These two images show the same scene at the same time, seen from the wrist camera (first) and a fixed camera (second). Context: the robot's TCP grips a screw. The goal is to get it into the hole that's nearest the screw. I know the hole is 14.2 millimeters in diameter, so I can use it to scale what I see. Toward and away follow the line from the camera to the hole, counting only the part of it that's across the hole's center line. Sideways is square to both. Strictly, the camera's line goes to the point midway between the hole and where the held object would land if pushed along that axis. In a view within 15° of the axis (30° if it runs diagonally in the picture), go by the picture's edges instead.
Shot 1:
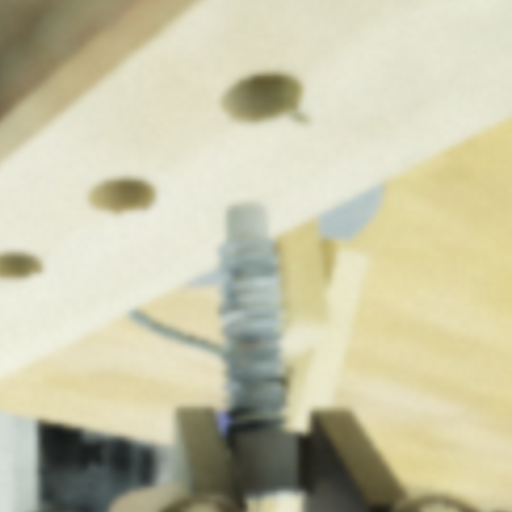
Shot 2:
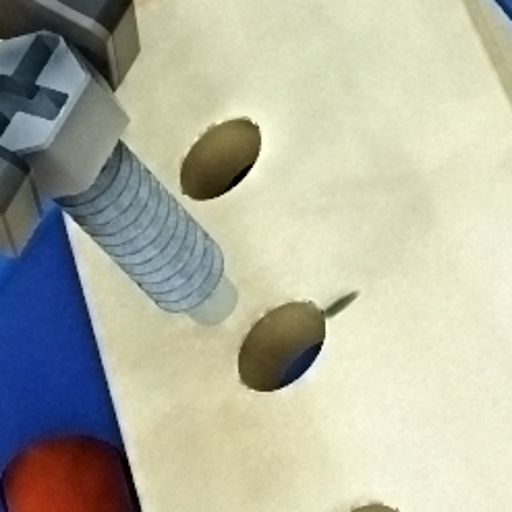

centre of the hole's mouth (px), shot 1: [262, 99]
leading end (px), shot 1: [246, 208]
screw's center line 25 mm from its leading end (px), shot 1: [252, 346]
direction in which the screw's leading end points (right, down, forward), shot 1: [-0.03, -0.99, 0.12]
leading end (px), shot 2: [215, 303]
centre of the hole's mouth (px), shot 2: [280, 345]
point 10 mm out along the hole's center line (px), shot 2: [239, 306]
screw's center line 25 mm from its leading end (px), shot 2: [123, 207]
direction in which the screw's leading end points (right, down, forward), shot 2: [0.39, 0.48, 0.79]
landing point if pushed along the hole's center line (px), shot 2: [293, 375]
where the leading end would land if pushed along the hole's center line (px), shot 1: [237, 117]

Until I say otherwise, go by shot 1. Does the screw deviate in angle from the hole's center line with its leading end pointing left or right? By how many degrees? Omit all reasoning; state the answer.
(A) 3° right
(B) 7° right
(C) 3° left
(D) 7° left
A

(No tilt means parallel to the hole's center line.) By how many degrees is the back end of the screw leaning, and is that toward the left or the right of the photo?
3°, toward the left.

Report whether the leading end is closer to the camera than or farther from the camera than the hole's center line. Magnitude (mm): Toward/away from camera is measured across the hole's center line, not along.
4 mm farther

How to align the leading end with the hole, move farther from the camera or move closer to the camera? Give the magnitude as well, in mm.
4 mm closer

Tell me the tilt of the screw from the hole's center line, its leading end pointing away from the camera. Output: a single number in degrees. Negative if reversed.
-9

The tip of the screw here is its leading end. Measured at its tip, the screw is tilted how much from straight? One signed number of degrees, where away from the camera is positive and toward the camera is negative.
-9°

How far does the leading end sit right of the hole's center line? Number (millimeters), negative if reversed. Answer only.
-5
